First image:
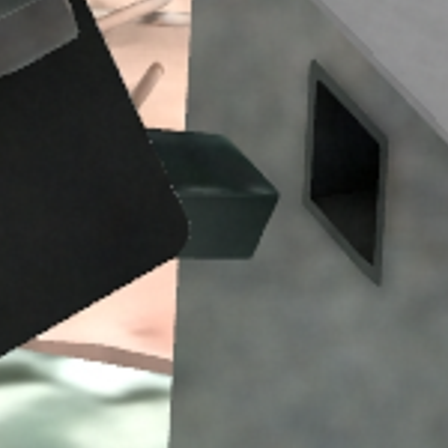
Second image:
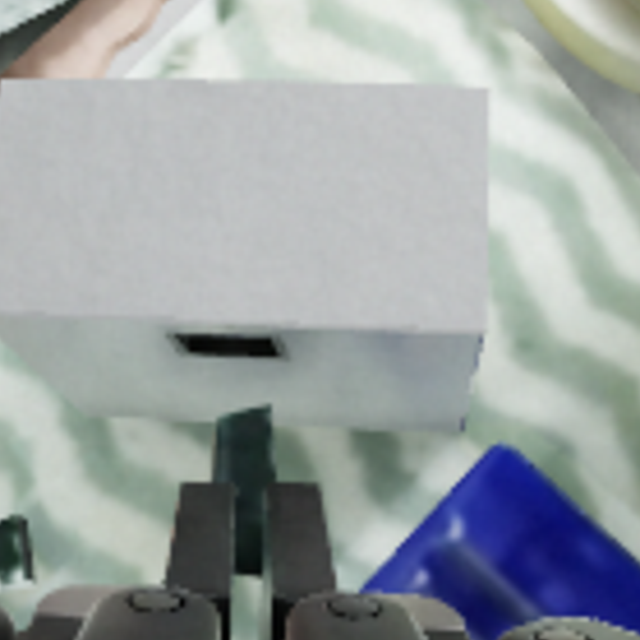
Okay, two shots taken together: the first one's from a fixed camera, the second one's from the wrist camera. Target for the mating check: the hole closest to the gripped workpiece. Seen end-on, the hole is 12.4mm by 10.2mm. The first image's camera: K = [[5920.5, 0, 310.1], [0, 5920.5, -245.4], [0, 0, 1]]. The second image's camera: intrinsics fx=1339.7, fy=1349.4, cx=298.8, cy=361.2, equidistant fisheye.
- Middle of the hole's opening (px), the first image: (344, 172)
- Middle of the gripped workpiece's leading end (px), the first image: (258, 207)
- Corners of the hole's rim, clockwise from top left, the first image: (316, 75), (382, 146), (373, 271), (308, 198)
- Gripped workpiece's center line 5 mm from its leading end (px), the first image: (197, 202)
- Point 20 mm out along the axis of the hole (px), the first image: (91, 206)
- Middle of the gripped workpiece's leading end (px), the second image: (251, 412)
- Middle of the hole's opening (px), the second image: (228, 346)
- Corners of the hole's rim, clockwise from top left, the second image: (174, 334), (272, 338), (280, 357), (186, 354)
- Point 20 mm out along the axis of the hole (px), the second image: (216, 502)
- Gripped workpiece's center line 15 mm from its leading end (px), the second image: (242, 523)
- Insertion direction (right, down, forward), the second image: [0.06, -0.97, 0.23]
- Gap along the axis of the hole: 0.84 cm
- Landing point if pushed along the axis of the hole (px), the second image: (256, 347)
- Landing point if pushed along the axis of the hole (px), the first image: (363, 193)
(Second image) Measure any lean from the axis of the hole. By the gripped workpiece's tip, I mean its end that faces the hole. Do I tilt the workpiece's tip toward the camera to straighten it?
Yes.
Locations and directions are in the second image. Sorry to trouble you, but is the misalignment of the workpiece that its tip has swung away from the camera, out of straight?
Yes
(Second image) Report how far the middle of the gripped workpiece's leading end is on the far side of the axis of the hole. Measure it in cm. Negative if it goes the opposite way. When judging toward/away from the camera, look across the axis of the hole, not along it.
-0.05
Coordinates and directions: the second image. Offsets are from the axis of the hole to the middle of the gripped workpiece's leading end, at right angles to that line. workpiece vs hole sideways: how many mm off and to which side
3.6 mm, right
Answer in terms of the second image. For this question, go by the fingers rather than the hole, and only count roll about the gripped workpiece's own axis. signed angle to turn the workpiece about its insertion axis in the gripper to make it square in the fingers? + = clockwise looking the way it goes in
-7.3°
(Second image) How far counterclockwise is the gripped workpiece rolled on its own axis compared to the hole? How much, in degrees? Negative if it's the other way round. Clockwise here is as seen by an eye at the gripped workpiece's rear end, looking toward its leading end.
-14.8
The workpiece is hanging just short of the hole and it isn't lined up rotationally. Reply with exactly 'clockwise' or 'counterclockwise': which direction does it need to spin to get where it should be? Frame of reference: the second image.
counterclockwise
